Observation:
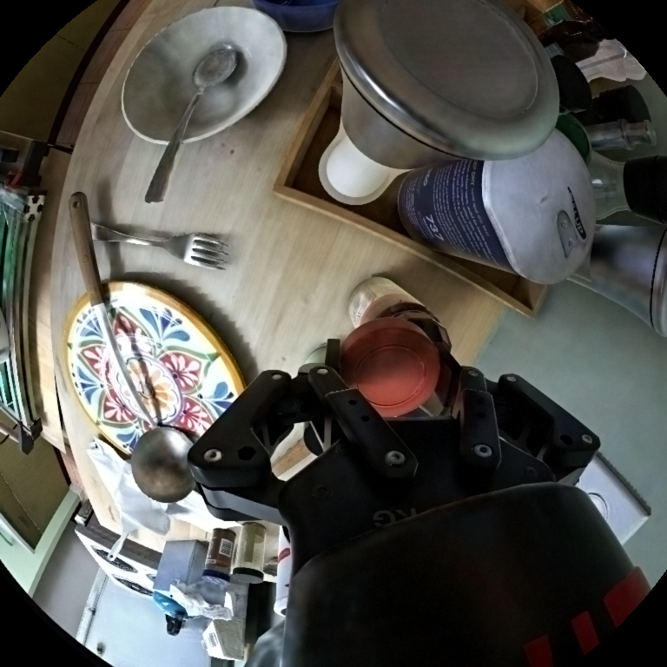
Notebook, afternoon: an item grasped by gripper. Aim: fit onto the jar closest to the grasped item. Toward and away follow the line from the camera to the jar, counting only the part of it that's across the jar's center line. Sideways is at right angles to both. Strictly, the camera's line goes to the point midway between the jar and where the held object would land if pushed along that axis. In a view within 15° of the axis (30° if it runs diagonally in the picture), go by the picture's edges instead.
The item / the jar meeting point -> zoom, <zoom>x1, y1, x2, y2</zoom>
<zoom>250, 240, 530, 520</zoom>
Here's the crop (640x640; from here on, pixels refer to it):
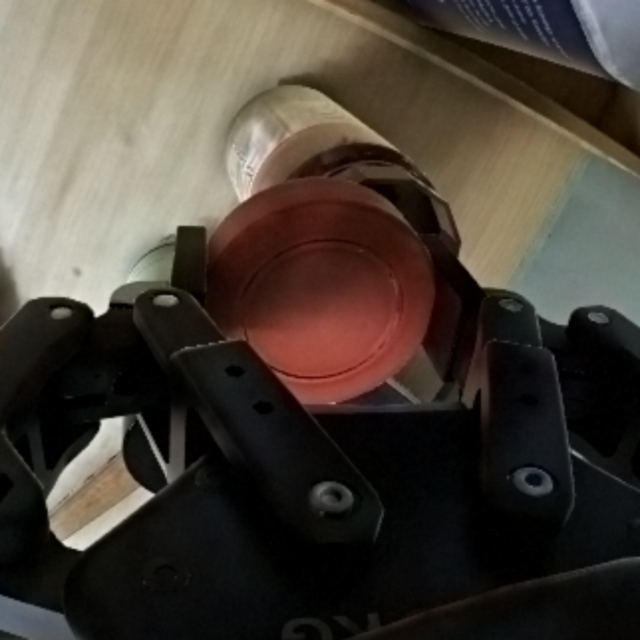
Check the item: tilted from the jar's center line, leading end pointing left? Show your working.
Leading end at (311, 282)
10 mm back along its center line: (317, 304)
If it were straight, that would be at (321, 303)
The difference has a component of 3.4 px left
At about 4.34 px/mm, that's 3.4 / 4.34 = 0.8 mm
Its back end leans asin(0.8 / 10) = 5° that way, so its leading end points right
So: No
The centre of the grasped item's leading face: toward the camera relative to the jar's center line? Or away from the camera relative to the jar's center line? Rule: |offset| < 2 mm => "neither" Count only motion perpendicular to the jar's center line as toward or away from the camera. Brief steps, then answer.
Leading end at (311, 282), jar at (378, 264)
Gap along the axis ≈ 9.1 mm
Pushed straight on, it lands at (302, 265)
Its miss has a component of 39.3 px toward the camera
Scale that way ≈ 3.25 px/mm
Offset = 39.3 / 3.25 = 12.1 mm
So: Toward
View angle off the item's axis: 32 degrees
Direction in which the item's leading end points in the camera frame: [0.00, -0.40, 0.91]
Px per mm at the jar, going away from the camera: 3.1
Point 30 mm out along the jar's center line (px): (420, 323)
